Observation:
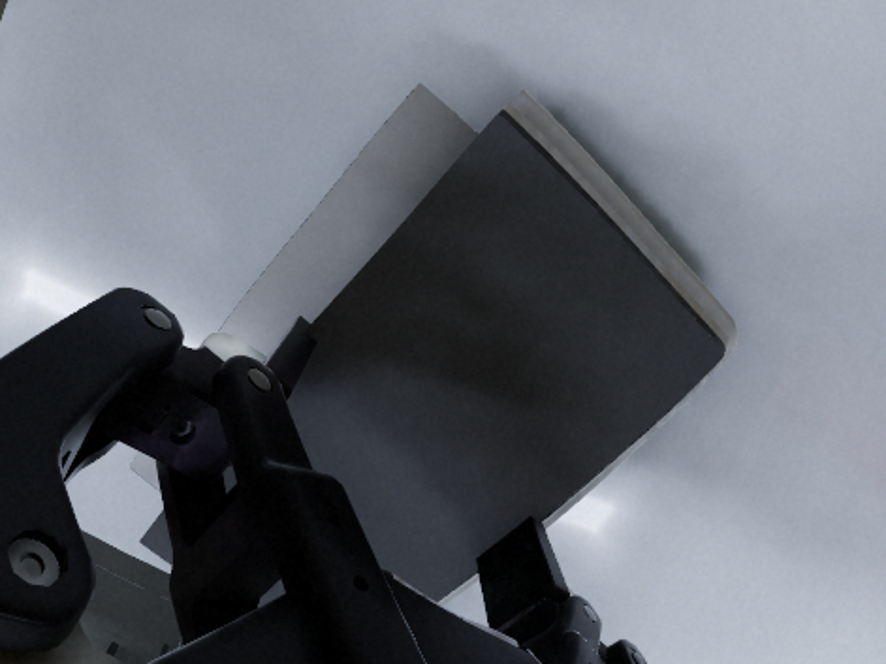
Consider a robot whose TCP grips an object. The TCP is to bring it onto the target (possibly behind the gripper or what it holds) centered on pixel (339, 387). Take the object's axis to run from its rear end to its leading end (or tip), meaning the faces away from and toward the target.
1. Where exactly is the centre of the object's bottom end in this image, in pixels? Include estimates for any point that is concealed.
[433, 438]
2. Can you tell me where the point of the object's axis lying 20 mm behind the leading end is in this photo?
[436, 476]
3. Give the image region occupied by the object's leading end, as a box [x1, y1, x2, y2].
[161, 85, 737, 644]
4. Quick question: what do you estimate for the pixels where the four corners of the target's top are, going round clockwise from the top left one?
[423, 75], [630, 276], [294, 588], [126, 469]
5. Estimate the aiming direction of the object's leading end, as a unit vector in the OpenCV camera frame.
[0.00, -0.36, 0.93]
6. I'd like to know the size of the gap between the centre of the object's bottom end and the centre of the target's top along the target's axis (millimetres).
15.2 mm
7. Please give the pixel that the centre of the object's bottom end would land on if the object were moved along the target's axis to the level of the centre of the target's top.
[432, 415]
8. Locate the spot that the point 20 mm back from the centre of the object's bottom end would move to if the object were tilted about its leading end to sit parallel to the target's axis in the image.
[434, 477]
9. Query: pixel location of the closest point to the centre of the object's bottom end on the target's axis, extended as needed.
[331, 409]
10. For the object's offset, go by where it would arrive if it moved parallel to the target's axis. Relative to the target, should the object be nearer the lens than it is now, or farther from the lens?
Nearer
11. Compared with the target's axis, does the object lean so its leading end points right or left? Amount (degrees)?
left, 1.2°
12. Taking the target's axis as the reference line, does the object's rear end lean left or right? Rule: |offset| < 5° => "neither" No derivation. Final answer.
neither
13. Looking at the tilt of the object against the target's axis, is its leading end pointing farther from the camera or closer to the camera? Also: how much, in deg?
farther, 0.9°
